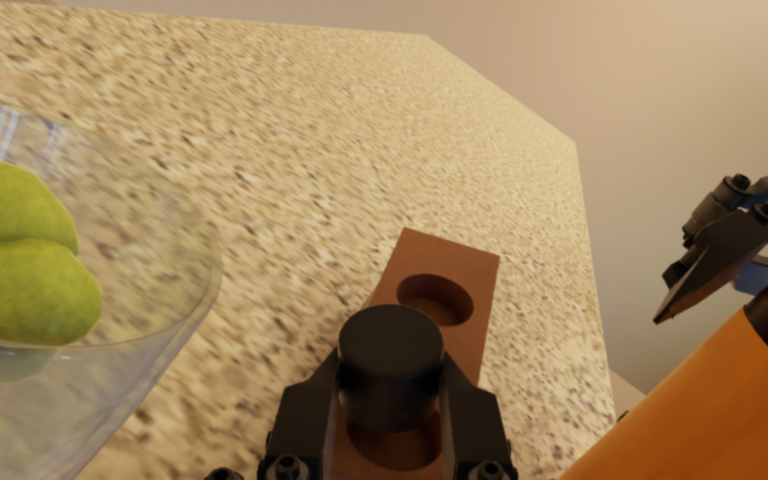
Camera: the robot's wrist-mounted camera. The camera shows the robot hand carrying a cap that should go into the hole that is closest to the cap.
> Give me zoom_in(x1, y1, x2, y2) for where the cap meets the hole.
zoom_in(280, 250, 510, 480)
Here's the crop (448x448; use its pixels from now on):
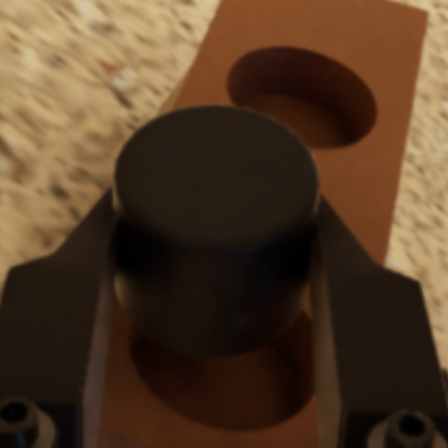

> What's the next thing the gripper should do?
Swing the cap's tail end 9° right and 2° away from the camera, pivoting on its leading end. Move the cap 5.3 mm right. Then slide it straight in.
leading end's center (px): (211, 277)
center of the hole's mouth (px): (226, 342)
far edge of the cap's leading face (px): (231, 209)
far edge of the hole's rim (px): (246, 271)
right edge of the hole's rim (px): (322, 373)
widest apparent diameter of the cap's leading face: 192 px
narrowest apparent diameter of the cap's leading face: 149 px
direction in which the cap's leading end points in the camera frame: [-0.03, 0.82, 0.57]
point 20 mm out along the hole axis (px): (250, 261)

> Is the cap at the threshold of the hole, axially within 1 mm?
no
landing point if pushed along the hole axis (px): (195, 334)
